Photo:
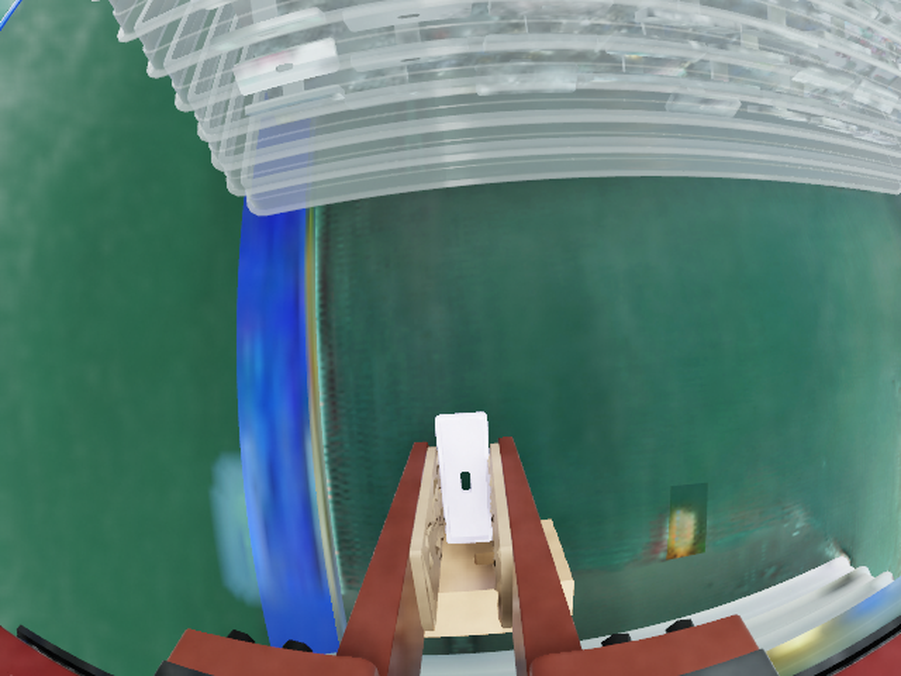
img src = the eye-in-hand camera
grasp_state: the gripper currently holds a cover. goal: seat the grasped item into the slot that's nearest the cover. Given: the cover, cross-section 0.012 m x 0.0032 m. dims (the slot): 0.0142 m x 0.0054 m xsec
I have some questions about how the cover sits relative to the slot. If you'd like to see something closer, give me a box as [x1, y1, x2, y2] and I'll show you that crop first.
[350, 380, 560, 590]
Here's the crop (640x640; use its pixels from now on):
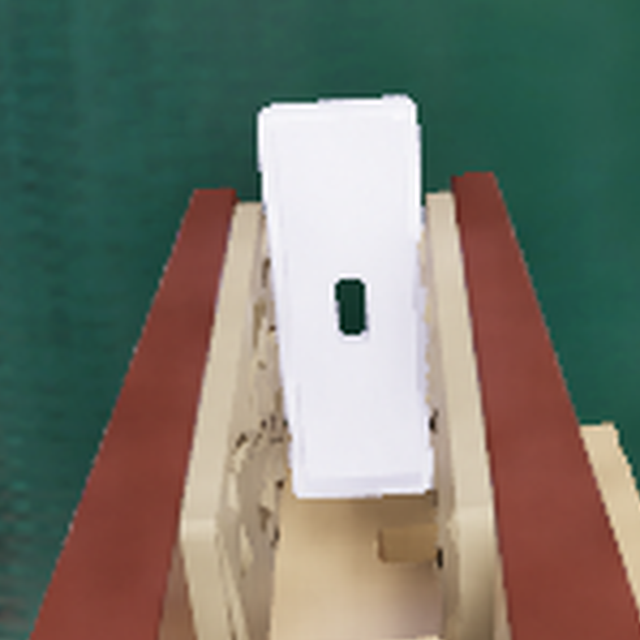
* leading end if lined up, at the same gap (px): (453, 477)
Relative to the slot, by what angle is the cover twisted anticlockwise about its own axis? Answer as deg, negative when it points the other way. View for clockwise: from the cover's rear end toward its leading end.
-1
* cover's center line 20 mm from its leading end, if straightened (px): (346, 285)
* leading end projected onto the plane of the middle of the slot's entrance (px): (370, 548)
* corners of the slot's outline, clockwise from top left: (376, 529), (532, 514), (540, 548), (378, 564)
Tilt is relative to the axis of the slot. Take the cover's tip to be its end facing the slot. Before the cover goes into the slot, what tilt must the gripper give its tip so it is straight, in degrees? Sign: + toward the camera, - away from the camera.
+3°
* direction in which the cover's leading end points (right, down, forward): [0.08, 0.98, 0.19]
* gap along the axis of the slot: 0.70 cm
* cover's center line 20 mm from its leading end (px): (350, 290)
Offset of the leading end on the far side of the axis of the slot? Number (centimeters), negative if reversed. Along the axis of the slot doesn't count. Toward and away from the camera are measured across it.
-0.03
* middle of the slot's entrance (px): (457, 539)
